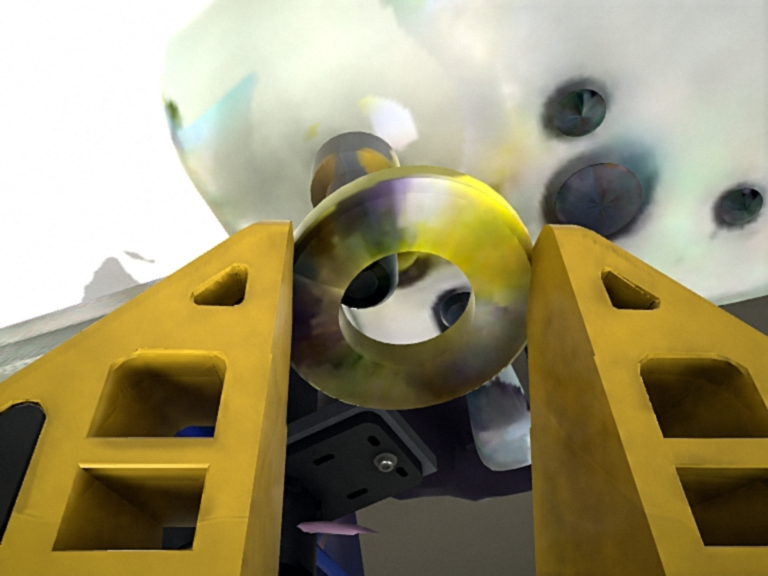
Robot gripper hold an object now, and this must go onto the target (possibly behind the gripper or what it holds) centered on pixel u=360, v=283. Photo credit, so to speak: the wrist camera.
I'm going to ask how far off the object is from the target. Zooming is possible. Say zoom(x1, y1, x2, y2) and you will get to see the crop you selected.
zoom(190, 0, 640, 450)
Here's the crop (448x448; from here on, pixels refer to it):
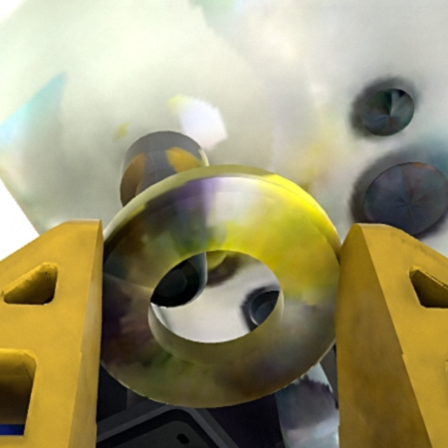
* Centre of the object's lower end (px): (211,287)
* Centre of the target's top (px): (169,281)
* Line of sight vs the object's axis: 32°
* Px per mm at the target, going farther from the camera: 5.6
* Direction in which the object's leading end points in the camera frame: [-0.04, -0.53, 0.85]
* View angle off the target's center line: 37°
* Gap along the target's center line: 4 mm
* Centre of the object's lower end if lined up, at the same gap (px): (170,299)
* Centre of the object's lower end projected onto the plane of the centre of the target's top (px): (210,269)

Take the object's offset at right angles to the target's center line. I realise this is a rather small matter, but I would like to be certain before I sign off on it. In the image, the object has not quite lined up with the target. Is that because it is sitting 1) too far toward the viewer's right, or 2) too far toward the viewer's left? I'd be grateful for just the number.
1

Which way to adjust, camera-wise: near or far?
Far.

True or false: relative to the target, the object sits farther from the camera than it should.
False

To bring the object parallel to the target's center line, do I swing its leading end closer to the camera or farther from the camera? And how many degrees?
Closer, 6°

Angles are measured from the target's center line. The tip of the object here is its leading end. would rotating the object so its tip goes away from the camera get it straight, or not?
no
